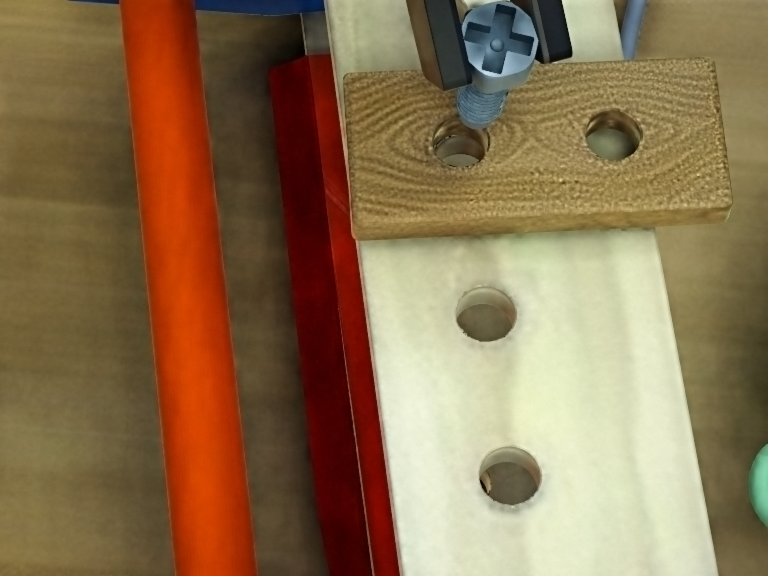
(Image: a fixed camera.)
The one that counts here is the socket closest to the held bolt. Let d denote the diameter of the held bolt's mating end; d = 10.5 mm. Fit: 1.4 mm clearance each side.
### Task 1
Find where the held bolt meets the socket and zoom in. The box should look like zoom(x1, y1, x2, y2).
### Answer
zoom(330, 0, 580, 250)
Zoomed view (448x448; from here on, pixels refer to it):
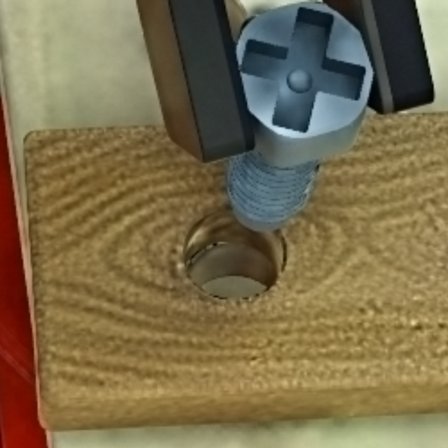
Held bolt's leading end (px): (262, 203)
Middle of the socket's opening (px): (233, 252)
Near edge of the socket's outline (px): (228, 297)
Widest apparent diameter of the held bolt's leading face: 64 px
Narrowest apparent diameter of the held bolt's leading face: 60 px
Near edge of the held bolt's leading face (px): (258, 233)
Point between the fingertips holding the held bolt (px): (300, 118)
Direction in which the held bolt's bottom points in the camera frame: [-0.06, 0.24, 0.97]
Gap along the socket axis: 4.6 mm
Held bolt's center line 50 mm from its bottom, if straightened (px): (285, 10)
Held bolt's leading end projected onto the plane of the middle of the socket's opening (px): (260, 219)

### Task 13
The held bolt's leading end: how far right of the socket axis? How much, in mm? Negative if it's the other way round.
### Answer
3.1

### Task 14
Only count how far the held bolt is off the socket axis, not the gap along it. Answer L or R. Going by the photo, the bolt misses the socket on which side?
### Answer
R

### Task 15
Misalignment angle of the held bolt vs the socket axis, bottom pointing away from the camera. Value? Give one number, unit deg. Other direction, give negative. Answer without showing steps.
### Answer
9.6

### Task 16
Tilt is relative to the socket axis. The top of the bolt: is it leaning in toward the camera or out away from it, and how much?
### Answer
In toward the camera, 9.6 degrees

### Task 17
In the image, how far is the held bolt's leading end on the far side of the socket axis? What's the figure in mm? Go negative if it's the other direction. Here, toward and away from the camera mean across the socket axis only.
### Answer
5.2

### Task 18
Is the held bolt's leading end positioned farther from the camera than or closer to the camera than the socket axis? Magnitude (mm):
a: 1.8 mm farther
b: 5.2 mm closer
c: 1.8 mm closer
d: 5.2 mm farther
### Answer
d

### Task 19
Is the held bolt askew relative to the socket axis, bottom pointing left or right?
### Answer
Left

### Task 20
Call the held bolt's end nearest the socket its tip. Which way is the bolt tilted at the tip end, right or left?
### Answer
Left
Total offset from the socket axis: 6.1 mm
